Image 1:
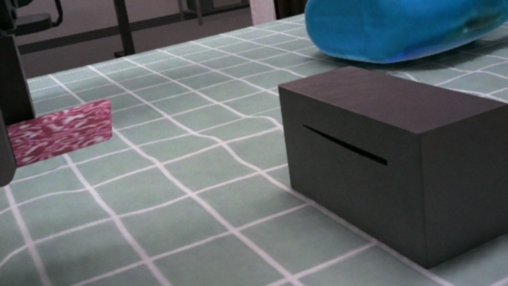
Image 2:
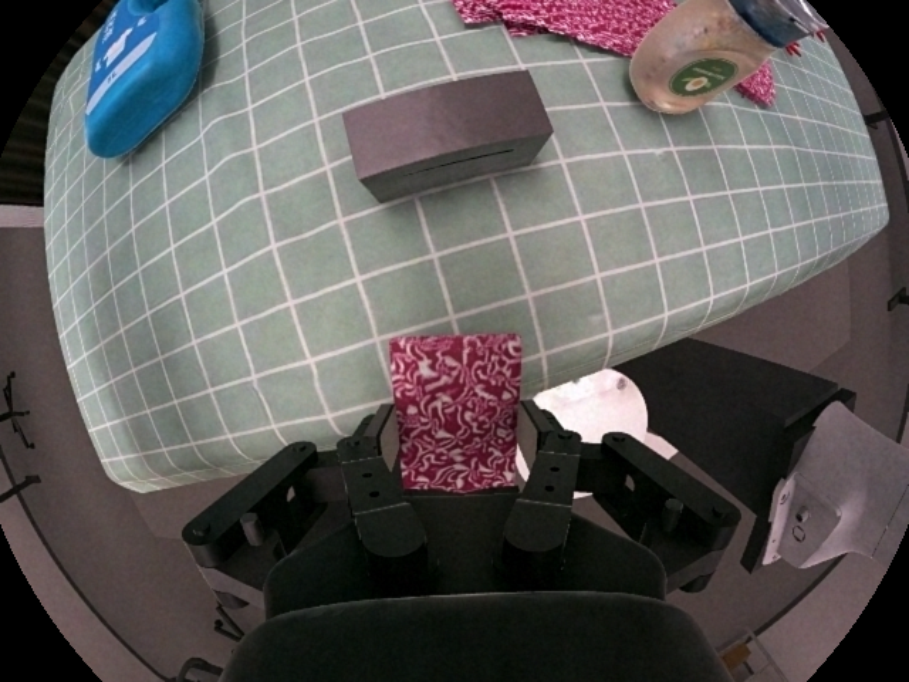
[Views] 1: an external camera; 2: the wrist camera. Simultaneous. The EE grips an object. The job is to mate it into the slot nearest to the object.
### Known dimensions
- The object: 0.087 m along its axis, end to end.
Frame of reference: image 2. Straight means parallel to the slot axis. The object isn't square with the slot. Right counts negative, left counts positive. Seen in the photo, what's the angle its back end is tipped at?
14°
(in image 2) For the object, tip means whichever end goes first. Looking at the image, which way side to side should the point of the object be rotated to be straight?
Left
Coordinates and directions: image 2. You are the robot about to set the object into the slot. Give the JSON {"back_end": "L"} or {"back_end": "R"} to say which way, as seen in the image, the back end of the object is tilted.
{"back_end": "L"}
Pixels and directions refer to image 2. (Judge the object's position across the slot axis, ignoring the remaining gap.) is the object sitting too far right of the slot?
no
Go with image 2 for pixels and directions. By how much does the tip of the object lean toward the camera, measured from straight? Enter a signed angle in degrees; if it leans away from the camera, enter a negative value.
4°
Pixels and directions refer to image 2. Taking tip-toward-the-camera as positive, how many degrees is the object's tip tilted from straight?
4 degrees
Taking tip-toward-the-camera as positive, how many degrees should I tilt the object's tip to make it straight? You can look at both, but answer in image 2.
-4 degrees
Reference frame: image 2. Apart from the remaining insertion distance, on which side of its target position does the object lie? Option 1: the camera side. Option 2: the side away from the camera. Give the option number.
1
